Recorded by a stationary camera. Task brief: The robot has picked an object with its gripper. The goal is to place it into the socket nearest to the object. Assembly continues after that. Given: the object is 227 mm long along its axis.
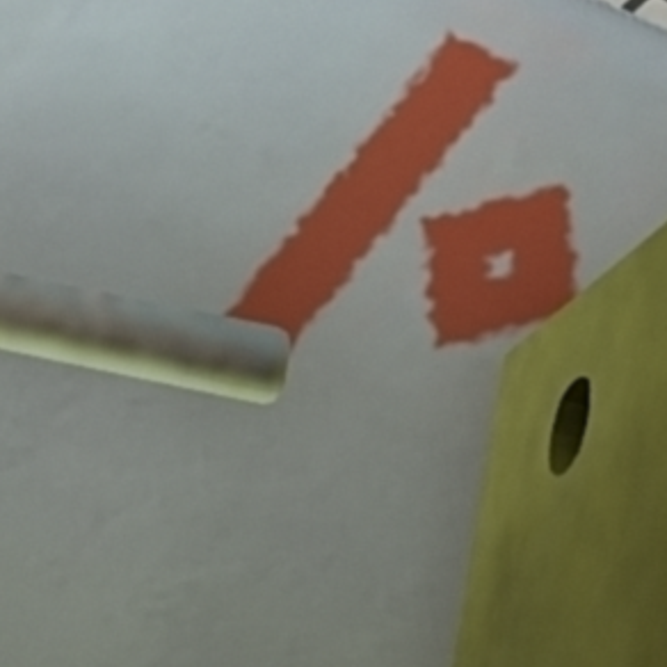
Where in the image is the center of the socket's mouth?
[569, 425]
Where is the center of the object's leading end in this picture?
[284, 368]
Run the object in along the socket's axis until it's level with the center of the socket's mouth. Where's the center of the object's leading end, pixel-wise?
[556, 447]
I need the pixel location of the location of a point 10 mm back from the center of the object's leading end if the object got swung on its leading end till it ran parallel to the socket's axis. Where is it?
[152, 330]
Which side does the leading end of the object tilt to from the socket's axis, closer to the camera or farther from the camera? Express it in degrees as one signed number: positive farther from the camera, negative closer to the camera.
-2
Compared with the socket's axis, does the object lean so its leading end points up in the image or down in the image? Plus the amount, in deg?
5 deg up
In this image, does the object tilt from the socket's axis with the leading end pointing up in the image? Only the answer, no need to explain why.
yes
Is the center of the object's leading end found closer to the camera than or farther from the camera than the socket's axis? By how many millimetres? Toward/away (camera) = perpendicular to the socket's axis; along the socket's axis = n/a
1 mm farther
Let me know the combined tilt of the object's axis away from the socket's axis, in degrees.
5
